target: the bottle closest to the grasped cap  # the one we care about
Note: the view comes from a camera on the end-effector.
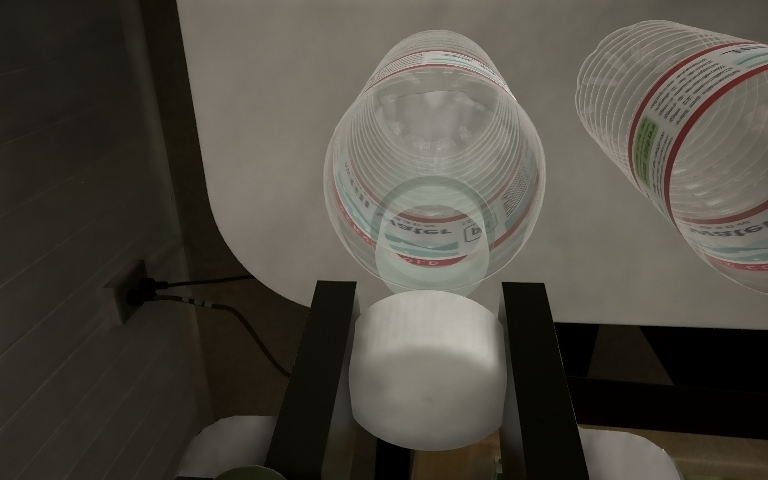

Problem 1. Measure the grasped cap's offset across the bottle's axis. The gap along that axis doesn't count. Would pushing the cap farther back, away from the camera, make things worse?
Yes
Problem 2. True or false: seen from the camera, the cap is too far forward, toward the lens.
False
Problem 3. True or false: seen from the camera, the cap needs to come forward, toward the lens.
True
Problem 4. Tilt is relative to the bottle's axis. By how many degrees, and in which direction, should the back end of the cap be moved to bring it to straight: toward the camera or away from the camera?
11°, toward the camera
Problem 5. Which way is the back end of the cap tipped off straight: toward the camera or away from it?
The back end is tipped away from the camera.
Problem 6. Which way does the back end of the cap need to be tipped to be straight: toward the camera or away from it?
The back end needs to be tipped toward the camera.
